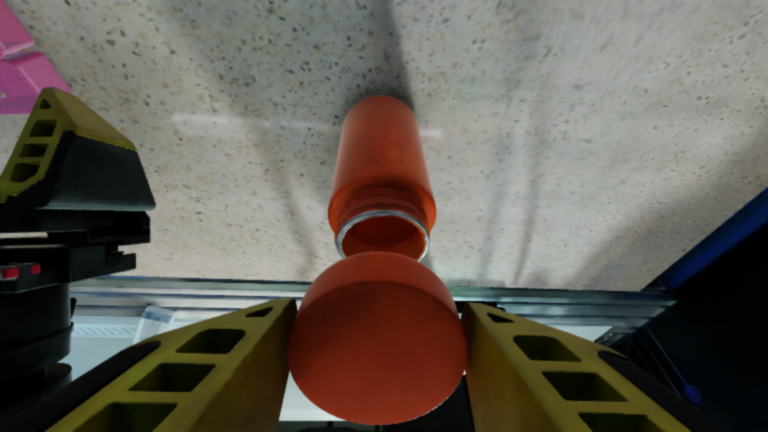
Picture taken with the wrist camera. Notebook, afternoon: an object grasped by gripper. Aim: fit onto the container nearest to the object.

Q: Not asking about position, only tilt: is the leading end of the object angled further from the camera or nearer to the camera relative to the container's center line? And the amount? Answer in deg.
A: 25° further
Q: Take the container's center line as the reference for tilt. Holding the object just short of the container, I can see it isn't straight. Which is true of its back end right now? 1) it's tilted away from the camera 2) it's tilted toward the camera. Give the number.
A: 2
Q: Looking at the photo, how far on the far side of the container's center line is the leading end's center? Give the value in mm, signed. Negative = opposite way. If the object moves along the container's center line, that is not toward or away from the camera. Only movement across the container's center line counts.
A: -5.6
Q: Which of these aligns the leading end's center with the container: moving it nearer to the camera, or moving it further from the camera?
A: further
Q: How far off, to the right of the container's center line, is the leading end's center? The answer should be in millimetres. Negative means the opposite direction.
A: -2.1
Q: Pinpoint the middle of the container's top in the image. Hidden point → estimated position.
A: (382, 246)
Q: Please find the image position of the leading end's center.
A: (378, 318)
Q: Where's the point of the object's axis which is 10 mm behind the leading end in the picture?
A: (377, 339)
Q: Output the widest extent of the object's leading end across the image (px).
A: 148
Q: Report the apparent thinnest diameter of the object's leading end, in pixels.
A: 124
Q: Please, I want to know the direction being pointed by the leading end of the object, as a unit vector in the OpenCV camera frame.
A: [-0.01, -0.32, 0.95]
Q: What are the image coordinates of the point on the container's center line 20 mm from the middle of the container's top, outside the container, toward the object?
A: (383, 285)
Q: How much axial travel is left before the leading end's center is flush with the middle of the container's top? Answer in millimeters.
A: 36.4 mm
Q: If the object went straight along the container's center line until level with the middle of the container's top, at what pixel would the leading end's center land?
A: (377, 237)
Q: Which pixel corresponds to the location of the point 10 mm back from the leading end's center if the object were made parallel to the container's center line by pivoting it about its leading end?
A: (378, 348)
